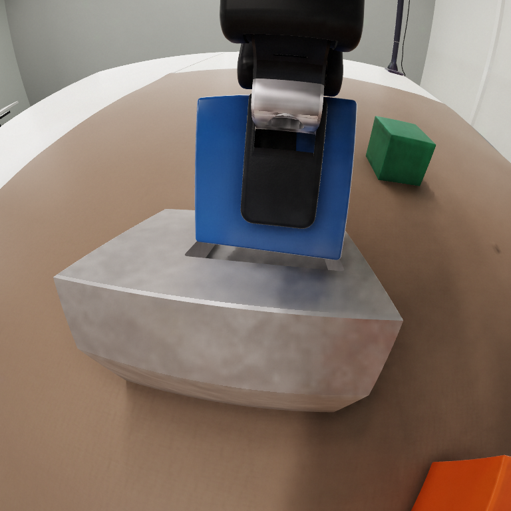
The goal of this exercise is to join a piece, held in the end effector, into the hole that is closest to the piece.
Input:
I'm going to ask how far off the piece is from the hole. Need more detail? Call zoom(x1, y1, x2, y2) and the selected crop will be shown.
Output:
zoom(130, 80, 420, 370)
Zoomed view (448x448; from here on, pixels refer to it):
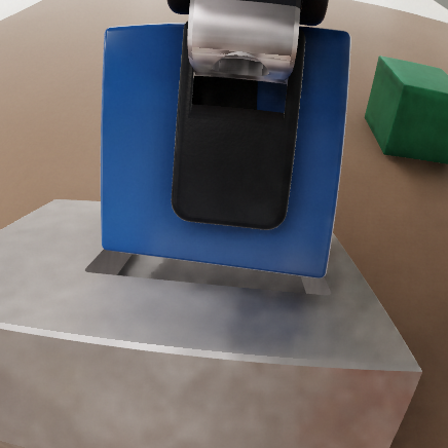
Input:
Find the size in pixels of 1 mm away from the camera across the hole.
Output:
1.2
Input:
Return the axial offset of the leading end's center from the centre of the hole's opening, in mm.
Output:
2.7
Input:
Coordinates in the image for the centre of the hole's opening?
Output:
[214, 243]
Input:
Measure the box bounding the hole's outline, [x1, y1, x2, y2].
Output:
[82, 211, 332, 295]
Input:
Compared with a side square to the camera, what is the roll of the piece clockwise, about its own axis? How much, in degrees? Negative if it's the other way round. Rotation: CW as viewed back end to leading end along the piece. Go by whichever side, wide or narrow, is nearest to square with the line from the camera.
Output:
9
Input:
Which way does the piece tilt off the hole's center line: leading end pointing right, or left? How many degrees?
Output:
1 deg right
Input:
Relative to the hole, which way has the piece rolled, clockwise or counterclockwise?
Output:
clockwise
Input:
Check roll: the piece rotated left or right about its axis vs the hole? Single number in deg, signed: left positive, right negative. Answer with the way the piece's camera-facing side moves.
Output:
8
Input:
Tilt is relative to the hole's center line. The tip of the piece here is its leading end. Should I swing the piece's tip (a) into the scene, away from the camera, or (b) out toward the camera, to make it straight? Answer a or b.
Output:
a
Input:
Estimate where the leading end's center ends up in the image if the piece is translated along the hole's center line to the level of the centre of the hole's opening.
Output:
[226, 244]
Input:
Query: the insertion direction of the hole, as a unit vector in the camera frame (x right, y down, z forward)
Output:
[-0.06, 0.92, 0.39]
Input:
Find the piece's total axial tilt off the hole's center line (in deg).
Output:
2
